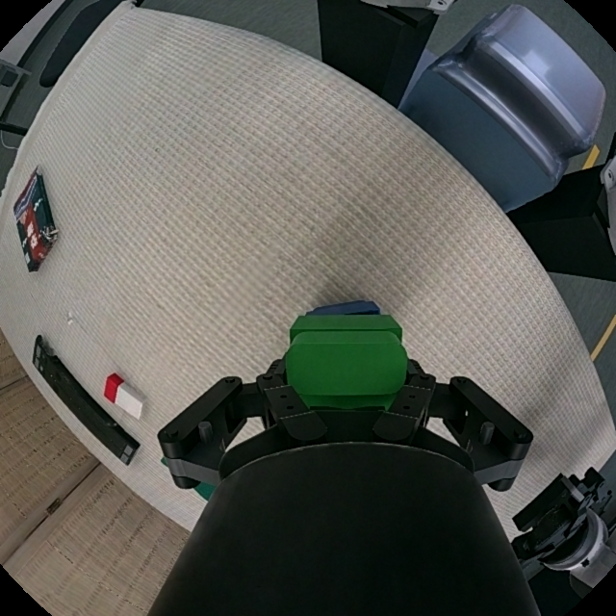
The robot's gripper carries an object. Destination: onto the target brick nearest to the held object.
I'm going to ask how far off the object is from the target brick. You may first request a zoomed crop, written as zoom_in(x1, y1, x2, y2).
zoom_in(240, 220, 430, 410)
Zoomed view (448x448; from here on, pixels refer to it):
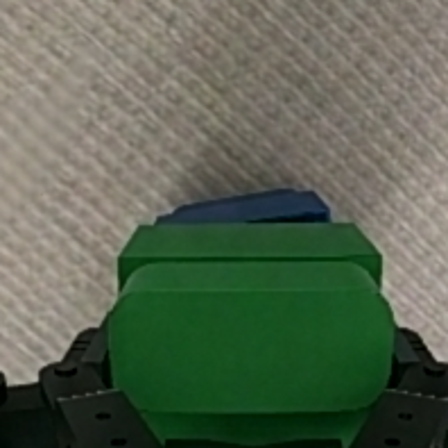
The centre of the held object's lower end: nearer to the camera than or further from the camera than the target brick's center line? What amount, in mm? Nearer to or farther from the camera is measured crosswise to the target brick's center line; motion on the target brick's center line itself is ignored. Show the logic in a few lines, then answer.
Leading end at (246, 326), target brick at (251, 309)
Gap along the axis ≈ 31.9 mm
Pushed straight on, it lands at (242, 292)
Its miss has a component of 17.6 px nearer to the camera
Scale that way ≈ 2.73 px/mm
Offset = 17.6 / 2.73 = 6.4 mm
Final answer: 6.4 mm nearer
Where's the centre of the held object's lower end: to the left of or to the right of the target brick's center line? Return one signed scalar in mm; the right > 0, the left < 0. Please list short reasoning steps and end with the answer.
Leading end at (246, 326), target brick at (251, 309)
Gap along the axis ≈ 31.9 mm
Pushed straight on, it lands at (242, 292)
Its miss has a component of 7.1 px to the left
Scale that way ≈ 2.88 px/mm
Offset = 7.1 / 2.88 = 2.5 mm
Final answer: -2.5
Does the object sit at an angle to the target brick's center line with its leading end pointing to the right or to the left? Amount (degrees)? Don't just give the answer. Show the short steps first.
Leading end at (246, 326)
50 mm back along its center line: (250, 405)
If it were straight, that would be at (255, 405)
The difference has a component of 5.0 px to the left
At about 4.41 px/mm, that's 5.0 / 4.41 = 1.1 mm
Its back end leans asin(1.1 / 50) = 1° that way, so its leading end points to the right
Final answer: 1° right
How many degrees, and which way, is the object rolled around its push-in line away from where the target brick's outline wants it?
9° clockwise.
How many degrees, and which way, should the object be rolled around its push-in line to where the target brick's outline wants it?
9° counterclockwise.
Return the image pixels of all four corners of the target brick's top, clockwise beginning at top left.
(147, 236), (329, 206), (347, 374), (178, 401)
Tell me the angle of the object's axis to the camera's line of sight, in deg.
21
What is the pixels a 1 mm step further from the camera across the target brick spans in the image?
2.7
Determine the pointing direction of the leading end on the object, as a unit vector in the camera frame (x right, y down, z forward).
[0.11, -0.19, 0.98]
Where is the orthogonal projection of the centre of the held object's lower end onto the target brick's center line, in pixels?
(257, 344)
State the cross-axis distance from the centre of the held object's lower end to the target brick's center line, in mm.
6.9
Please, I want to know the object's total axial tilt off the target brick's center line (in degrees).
1
